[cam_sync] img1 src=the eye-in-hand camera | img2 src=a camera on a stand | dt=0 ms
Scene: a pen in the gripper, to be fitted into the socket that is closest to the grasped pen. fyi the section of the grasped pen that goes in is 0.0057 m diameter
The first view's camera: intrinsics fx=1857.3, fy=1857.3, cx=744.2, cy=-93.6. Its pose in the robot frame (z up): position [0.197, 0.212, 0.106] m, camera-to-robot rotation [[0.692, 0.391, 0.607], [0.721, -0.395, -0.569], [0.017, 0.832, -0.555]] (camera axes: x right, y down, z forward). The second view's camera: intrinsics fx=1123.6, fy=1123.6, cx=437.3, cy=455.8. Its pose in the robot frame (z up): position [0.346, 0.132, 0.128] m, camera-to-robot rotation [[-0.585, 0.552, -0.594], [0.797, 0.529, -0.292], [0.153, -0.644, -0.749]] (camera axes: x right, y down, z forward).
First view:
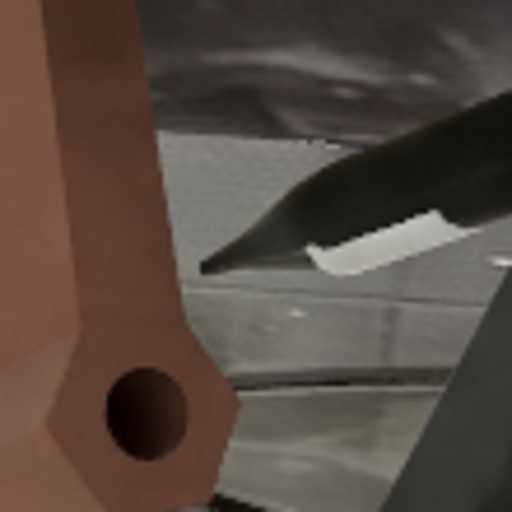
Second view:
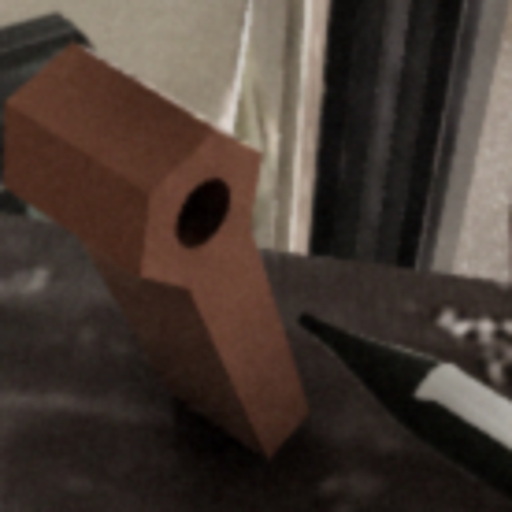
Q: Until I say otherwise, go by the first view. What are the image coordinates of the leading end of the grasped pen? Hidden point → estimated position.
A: (207, 267)
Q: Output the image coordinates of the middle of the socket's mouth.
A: (147, 413)
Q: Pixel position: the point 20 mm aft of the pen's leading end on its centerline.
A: (355, 212)
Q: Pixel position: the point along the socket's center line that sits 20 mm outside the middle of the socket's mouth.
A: (280, 354)
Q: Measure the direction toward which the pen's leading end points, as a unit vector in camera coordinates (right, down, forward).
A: [-0.75, 0.33, 0.57]
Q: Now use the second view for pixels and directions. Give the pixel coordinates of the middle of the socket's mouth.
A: (203, 213)
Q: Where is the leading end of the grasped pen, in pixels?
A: (302, 318)
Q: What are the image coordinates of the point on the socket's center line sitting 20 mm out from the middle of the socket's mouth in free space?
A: (351, 307)
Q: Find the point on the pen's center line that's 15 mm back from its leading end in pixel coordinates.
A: (408, 386)
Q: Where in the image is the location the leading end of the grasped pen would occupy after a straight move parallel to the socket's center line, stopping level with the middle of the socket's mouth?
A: (223, 267)
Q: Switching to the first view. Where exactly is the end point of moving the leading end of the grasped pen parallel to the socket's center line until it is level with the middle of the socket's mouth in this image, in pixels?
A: (133, 305)
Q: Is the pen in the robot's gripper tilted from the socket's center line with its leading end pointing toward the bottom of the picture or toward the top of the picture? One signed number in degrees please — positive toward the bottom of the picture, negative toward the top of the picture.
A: -4
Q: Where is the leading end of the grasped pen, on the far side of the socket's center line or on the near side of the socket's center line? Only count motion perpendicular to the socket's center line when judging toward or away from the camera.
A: far side
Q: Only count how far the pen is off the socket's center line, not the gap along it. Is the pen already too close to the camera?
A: No
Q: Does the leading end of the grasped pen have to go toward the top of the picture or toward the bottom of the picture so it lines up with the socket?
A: down
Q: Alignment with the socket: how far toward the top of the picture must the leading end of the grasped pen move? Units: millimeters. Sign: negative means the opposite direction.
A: -9.1
